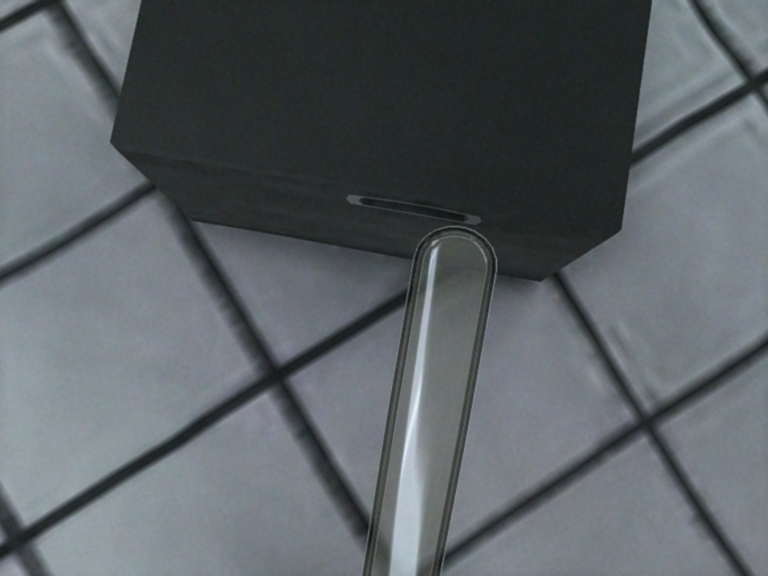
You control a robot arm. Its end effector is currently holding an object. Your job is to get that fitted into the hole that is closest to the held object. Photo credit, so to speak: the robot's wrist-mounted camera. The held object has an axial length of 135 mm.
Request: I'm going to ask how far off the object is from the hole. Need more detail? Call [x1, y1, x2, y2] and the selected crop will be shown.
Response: [280, 150, 680, 550]
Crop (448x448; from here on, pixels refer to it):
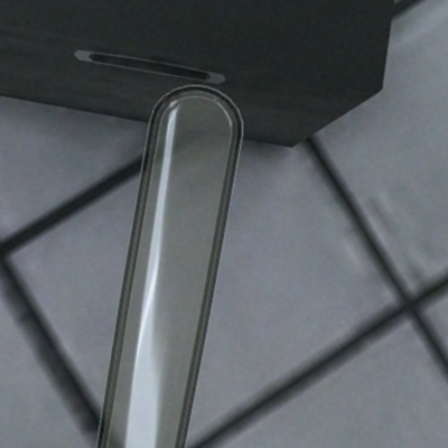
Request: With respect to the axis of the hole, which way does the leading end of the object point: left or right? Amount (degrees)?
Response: 0°
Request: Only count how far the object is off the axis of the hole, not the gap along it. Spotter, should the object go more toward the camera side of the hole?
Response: Yes
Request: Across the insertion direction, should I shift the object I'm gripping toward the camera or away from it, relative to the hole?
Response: I should shift it toward the camera.
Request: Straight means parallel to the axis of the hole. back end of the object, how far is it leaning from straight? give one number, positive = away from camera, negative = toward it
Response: +11°
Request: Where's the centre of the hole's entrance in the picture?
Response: [149, 66]
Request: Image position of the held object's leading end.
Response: [203, 86]
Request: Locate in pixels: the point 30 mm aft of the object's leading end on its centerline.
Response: [158, 348]
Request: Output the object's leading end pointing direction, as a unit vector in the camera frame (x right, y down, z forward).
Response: [0.16, -0.98, -0.06]
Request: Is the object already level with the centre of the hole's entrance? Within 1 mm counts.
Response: Yes
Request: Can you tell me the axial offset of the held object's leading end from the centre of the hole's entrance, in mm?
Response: 0.4 mm
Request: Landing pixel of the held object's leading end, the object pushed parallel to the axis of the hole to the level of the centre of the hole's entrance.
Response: [203, 82]
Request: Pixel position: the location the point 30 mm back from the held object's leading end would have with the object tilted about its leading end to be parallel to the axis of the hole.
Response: [159, 357]
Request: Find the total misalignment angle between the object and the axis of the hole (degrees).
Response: 11°
